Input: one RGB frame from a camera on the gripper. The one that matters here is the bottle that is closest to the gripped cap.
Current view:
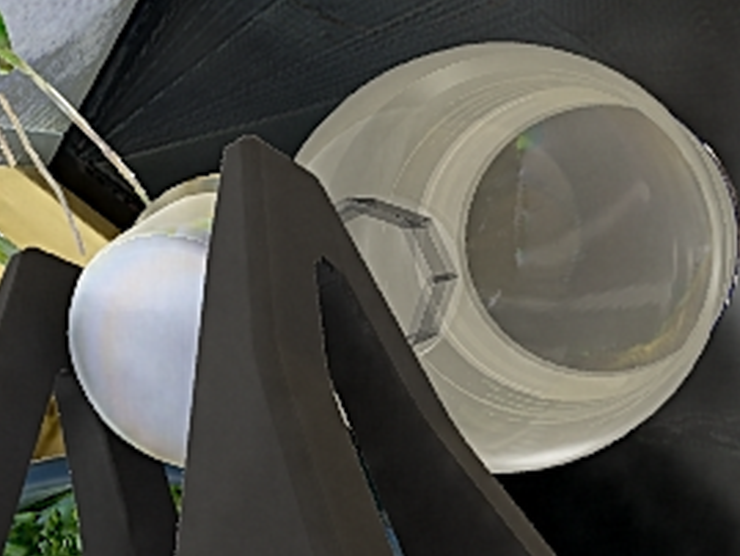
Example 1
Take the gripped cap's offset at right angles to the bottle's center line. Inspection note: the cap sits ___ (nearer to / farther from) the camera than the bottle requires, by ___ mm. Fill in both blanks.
Farther from, 3.4 mm
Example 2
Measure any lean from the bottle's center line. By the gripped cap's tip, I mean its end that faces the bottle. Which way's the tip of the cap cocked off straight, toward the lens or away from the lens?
Toward
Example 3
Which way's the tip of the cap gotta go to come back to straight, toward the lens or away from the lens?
Away
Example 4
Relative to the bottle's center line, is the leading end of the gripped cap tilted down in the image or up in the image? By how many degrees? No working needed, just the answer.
up, 16°
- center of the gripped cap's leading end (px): [239, 301]
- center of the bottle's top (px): [350, 284]
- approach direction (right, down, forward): [0.41, -0.07, 0.91]
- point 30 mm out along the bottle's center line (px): [275, 298]
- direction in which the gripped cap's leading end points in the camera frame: [0.40, -0.34, 0.85]
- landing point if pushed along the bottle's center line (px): [328, 285]
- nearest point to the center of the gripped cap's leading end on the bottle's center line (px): [265, 300]
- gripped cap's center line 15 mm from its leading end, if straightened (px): [187, 310]
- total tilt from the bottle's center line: 16°
